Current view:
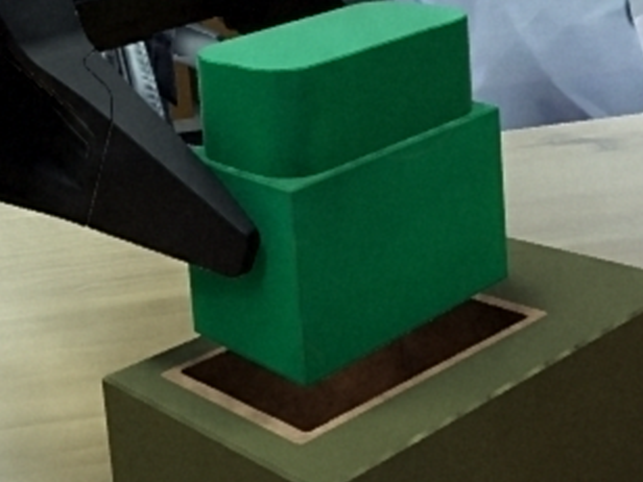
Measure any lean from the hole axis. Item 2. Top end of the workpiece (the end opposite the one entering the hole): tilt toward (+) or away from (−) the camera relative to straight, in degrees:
3.9°
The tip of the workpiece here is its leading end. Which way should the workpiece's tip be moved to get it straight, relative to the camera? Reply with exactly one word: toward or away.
toward
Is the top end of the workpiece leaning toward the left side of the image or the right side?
Right side
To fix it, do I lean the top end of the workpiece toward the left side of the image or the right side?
Left side
